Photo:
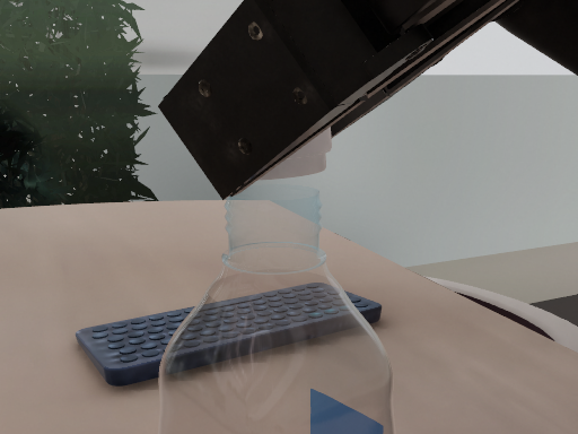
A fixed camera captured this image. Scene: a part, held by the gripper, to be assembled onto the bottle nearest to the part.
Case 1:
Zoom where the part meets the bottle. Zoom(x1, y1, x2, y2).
zoom(190, 110, 380, 300)
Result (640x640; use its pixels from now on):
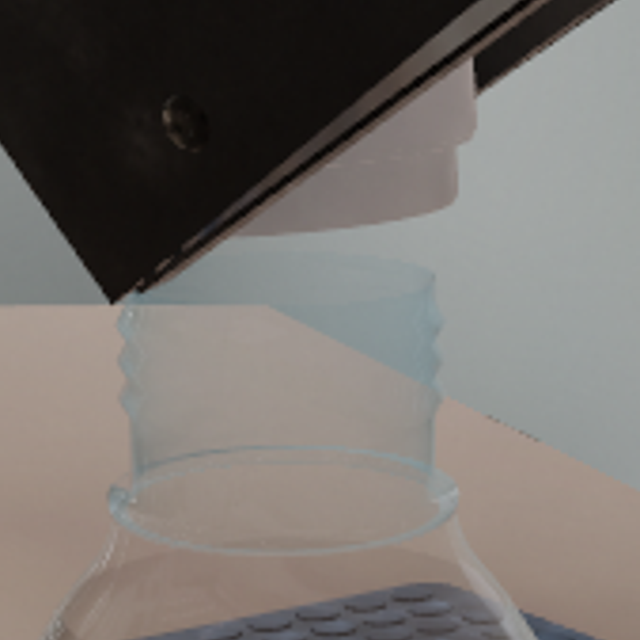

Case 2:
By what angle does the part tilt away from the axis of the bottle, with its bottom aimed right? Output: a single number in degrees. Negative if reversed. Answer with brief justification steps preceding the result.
Bottom at (267, 211)
10 mm back along its center line: (258, 78)
If it were straight, that would be at (266, 78)
The difference has a component of 7.8 px left
At about 13.31 px/mm, that's 7.8 / 13.31 = 0.6 mm
Its top leans asin(0.6 / 10) = 3° that way, so its bottom points right
=> 3

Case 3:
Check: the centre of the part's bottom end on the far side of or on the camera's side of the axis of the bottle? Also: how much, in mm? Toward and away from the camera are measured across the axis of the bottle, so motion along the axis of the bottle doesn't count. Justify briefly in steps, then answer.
Bottom at (267, 211), bottle at (281, 303)
Gap along the axis ≈ 8.9 mm
Pushed straight on, it lands at (269, 326)
Its miss has a component of 22.9 px towards the camera
Scale that way ≈ 2.4 px/mm
Offset = 22.9 / 2.4 = 9.5 mm
=> 9.5 mm to the camera's side

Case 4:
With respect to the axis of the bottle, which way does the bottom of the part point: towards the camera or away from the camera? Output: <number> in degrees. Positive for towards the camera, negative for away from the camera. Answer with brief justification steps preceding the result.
If it were straight, the part would be seen about 82° from end-on
It's seen about 83° from end-on
Its top leans 83 - 82 = 1° away from the camera, so its bottom points towards the camera
=> 1

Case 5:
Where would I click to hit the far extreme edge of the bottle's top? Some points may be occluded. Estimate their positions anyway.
(280, 275)

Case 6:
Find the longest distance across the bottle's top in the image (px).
328

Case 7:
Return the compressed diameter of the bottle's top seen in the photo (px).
61

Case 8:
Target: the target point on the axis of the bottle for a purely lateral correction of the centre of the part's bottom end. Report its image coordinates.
(280, 194)
